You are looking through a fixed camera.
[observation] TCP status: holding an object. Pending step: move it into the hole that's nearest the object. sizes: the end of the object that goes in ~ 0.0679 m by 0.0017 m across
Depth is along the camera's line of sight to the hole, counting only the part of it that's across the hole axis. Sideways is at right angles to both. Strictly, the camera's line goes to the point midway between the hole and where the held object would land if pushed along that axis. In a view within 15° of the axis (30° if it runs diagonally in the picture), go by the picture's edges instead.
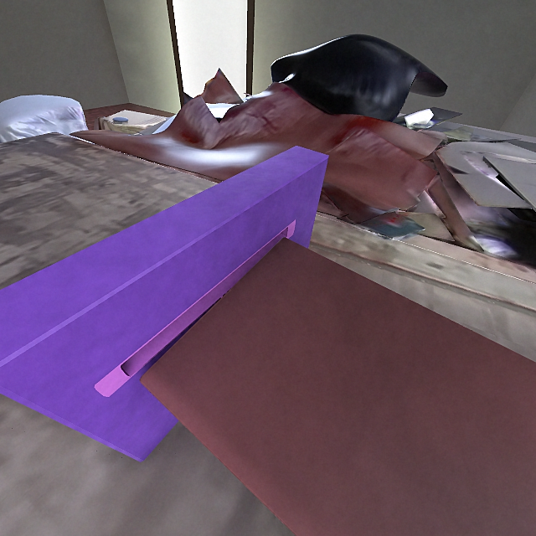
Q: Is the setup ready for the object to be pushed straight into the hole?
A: Not yet. Swing the object's rear end 2 degrees towards the camera, pivoting on its leading end. Roll it 2 degrees clockwise, as seen from its rear end. Then slide it straight in.

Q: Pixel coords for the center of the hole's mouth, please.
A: (227, 284)

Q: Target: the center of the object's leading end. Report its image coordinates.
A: (227, 290)

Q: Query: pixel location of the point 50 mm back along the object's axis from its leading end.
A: (375, 387)

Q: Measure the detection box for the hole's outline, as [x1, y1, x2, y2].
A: [119, 226, 288, 377]

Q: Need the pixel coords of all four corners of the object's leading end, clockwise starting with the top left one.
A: (136, 374), (283, 236), (282, 239), (139, 376)

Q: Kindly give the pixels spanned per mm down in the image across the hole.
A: 3.1

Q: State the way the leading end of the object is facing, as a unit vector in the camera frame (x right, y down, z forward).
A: [-0.81, -0.46, 0.35]

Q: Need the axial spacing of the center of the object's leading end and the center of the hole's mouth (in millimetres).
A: 1.3 mm

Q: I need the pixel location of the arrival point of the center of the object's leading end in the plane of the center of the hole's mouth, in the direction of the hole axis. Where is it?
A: (224, 288)
